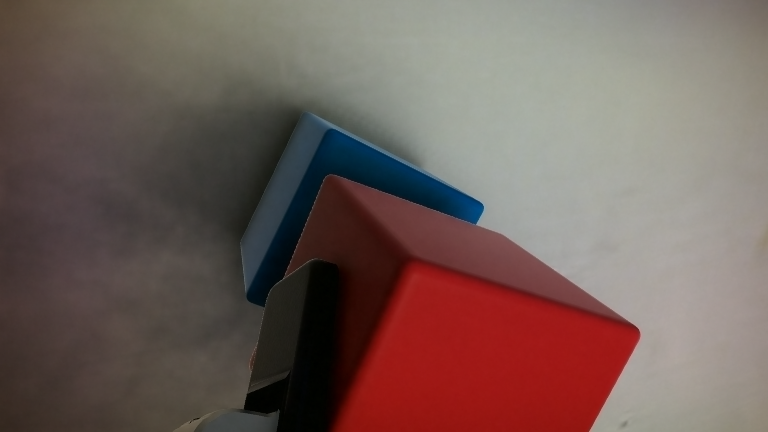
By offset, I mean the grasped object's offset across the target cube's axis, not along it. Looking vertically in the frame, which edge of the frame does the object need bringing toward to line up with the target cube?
The top edge

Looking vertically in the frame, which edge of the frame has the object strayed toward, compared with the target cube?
The bottom edge

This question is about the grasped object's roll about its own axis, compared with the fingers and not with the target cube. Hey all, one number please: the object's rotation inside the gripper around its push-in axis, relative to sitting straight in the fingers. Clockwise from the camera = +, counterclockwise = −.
-5°

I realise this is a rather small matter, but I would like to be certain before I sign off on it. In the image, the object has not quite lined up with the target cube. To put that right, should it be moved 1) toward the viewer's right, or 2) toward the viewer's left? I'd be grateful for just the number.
1

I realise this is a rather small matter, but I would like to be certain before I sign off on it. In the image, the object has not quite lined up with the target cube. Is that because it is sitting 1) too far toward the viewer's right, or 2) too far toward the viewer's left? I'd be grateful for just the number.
2

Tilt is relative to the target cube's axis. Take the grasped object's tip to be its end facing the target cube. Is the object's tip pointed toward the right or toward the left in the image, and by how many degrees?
Toward the left, 4°

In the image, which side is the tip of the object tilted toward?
Left

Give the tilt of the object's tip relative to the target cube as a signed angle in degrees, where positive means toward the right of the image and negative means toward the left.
-4°

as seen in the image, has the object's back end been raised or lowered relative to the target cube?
it's been lowered.

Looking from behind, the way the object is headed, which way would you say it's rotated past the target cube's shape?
Counterclockwise.
